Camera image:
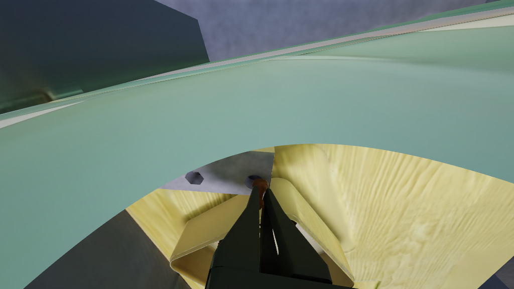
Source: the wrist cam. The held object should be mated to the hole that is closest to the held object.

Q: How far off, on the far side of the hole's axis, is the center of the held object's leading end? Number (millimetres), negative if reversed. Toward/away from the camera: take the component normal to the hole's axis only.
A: -4

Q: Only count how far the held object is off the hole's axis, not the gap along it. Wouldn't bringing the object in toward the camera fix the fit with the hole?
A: No

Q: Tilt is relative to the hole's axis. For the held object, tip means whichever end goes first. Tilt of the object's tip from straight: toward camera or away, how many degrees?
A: Toward, 12°

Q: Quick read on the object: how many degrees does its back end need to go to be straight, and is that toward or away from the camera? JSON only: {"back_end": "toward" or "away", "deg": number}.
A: {"back_end": "toward", "deg": 12}

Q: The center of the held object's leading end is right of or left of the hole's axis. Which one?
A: right

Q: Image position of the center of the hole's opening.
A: (254,182)

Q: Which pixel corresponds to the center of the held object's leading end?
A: (260,183)

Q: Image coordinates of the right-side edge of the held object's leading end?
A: (268,183)

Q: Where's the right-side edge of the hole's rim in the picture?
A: (264,182)

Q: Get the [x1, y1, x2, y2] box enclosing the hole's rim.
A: [244, 175, 264, 189]

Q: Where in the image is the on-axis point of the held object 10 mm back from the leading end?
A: (259,192)

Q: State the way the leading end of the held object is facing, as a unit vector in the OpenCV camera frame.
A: [0.09, -0.67, 0.74]

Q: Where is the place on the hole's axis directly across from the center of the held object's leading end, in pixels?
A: (254,186)

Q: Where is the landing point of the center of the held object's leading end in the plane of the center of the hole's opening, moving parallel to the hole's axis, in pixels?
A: (260,179)
